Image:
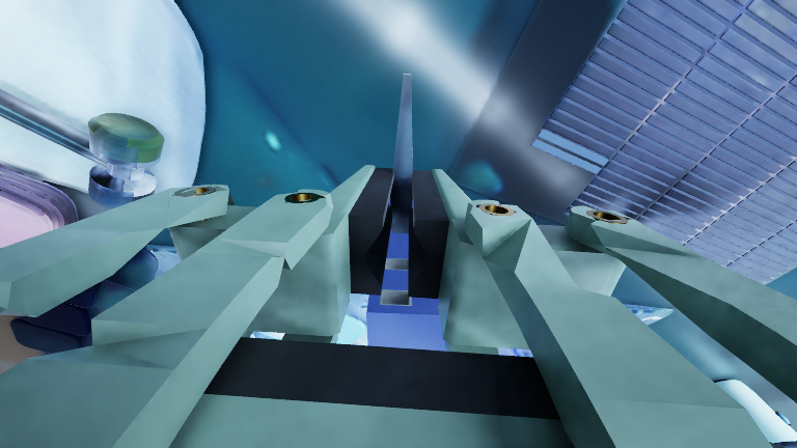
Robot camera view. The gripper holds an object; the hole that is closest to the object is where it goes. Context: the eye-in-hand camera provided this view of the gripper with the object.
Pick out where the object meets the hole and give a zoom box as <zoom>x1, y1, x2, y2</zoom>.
<zoom>330, 140, 470, 280</zoom>
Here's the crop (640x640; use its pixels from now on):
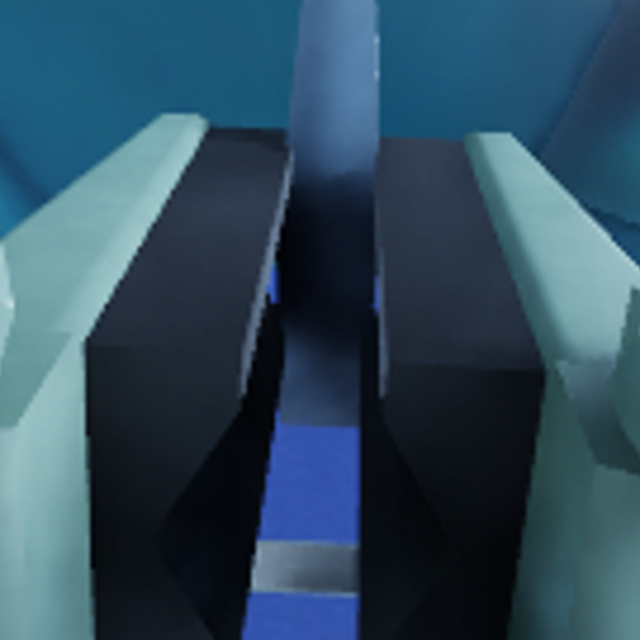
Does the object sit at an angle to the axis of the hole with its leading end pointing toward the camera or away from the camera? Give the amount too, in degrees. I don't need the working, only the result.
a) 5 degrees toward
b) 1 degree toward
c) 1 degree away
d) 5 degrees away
d
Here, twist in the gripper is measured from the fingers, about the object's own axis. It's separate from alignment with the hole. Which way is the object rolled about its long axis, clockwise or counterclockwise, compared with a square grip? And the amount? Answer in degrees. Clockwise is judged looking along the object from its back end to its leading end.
0 degrees
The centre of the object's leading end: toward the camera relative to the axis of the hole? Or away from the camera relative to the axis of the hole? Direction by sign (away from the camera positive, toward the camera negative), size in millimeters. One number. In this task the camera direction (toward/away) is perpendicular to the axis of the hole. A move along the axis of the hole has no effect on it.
-2.2
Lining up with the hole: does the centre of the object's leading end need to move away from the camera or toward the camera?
Away
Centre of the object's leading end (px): (320,413)
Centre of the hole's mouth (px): (305,567)
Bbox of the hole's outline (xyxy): [249, 542, 359, 592]
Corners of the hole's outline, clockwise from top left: (253,542), (358,547), (359,592), (249,588)
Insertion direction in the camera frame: [-0.04, 0.83, 0.56]
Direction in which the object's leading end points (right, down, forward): [-0.03, 0.78, 0.63]
